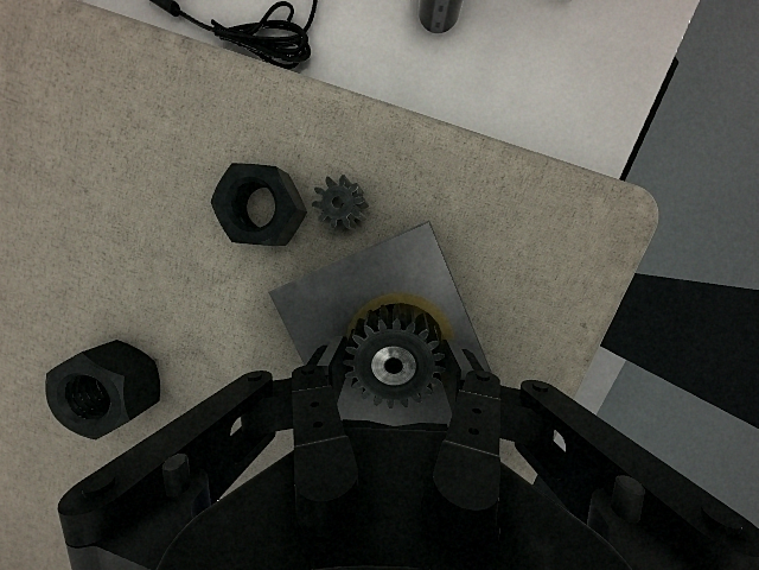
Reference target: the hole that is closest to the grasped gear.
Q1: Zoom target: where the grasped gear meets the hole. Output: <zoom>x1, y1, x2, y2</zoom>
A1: <zoom>300, 220, 490, 410</zoom>
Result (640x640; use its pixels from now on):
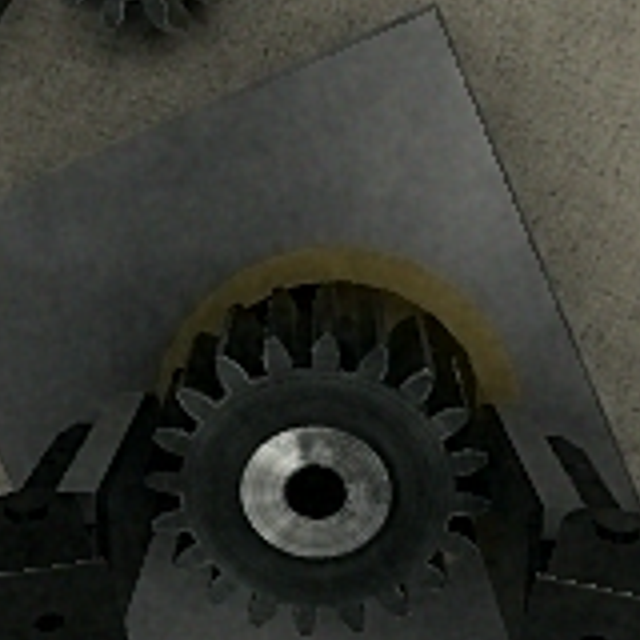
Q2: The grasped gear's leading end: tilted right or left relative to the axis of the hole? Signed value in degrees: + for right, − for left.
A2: -0.2
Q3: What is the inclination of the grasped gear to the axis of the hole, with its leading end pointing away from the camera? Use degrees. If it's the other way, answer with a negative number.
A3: -8.2
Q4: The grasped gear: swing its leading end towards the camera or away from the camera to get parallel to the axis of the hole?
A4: Away
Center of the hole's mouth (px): [335, 428]
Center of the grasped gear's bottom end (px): [317, 424]
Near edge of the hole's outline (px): [337, 280]
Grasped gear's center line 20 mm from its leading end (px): [315, 493]
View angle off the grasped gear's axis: 28.9 degrees
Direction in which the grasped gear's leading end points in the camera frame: [0.06, -0.29, 0.95]
